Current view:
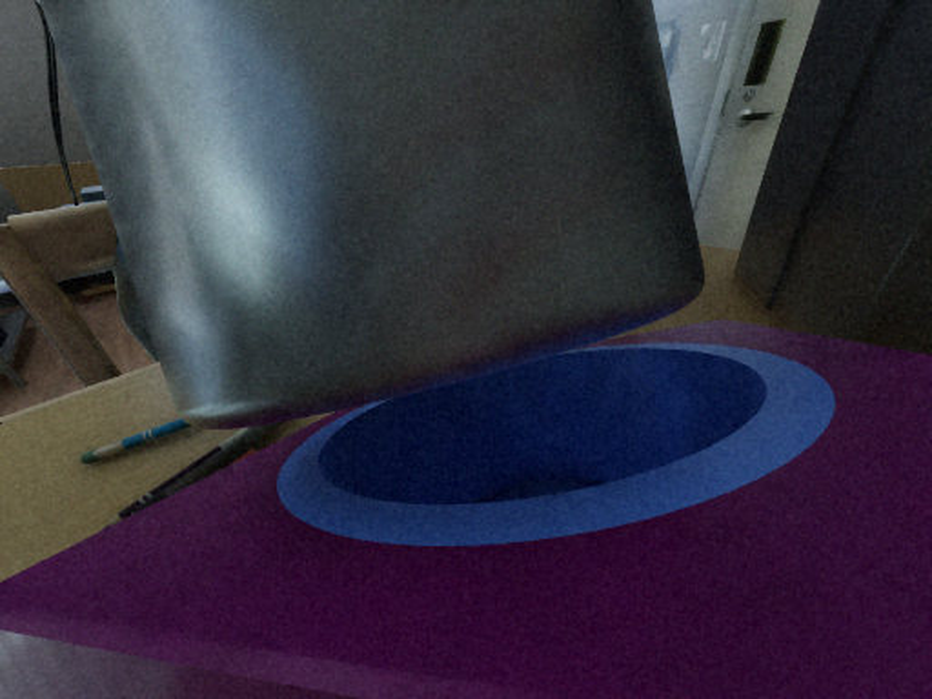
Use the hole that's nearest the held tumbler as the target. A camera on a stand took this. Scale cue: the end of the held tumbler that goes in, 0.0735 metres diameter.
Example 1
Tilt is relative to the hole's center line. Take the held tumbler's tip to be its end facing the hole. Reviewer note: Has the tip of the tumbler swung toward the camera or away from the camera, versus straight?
The tip has swung 1.7° toward the camera.
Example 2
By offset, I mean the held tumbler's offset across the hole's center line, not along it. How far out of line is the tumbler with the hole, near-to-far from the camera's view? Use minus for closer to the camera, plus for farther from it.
-8.0 mm
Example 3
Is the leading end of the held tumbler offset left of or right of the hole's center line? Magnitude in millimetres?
left, 10.0 mm
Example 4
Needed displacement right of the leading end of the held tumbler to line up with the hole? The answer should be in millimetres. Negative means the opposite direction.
+10.0
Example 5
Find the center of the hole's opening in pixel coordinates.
[516, 392]
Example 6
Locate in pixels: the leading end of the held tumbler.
[452, 352]
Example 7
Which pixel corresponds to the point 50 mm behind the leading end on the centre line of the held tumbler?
[375, 55]
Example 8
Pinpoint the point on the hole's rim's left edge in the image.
[337, 430]
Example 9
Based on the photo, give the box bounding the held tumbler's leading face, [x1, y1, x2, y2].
[190, 297, 703, 437]
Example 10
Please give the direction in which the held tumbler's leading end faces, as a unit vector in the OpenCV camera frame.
[0.25, 0.97, 0.07]
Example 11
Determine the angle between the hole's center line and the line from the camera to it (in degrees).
75.4°
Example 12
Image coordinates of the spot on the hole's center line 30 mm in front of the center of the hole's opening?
[484, 241]
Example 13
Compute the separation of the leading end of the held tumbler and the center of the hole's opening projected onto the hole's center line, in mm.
11.4 mm
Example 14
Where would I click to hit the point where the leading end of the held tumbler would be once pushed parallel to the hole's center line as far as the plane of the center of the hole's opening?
[466, 415]
